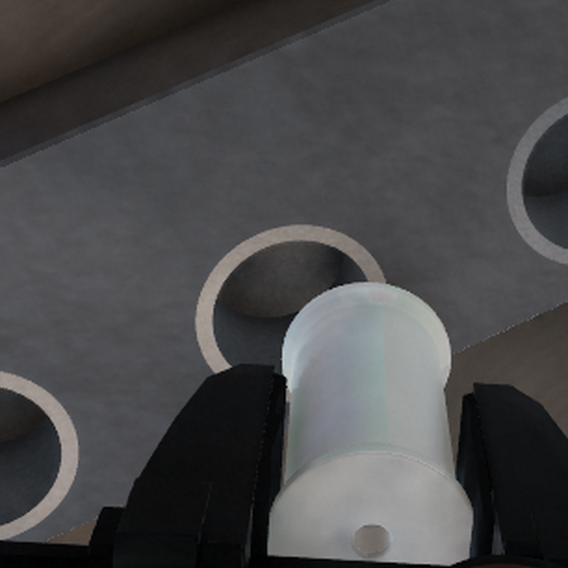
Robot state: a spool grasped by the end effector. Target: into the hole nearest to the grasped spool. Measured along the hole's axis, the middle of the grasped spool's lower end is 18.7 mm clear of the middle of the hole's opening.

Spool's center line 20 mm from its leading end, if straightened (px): (392, 418)
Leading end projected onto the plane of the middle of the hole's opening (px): (346, 307)
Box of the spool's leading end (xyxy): [282, 281, 450, 427]
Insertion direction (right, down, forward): [-0.22, -0.29, 0.93]
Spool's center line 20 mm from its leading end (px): (368, 423)
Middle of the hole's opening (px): (294, 315)
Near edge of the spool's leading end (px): (341, 284)
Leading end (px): (366, 356)

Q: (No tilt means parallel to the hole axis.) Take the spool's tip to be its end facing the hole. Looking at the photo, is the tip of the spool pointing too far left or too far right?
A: It's pointing too far right.
